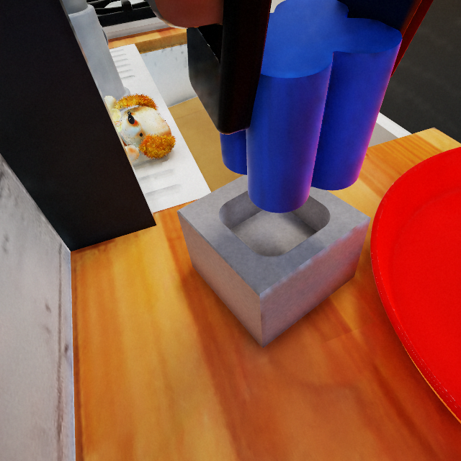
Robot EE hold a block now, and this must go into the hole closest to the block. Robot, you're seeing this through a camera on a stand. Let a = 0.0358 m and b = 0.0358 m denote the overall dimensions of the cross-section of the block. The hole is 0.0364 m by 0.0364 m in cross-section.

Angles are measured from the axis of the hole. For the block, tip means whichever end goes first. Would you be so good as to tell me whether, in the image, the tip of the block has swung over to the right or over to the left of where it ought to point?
It has swung 3° over to the left.
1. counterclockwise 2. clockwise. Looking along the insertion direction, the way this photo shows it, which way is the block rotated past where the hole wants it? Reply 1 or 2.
2
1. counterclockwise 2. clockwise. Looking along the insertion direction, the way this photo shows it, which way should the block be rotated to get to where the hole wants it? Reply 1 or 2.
1
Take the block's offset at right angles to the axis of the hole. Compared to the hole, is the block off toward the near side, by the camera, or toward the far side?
Toward the near side, 8 mm.
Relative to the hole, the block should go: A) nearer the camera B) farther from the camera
B
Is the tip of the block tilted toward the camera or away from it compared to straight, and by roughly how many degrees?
Away from the camera, 5°
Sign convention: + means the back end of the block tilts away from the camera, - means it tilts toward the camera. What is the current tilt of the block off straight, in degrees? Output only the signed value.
-5
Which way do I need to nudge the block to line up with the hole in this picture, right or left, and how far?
Left, 5 mm
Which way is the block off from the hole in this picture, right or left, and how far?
Right, 5 mm
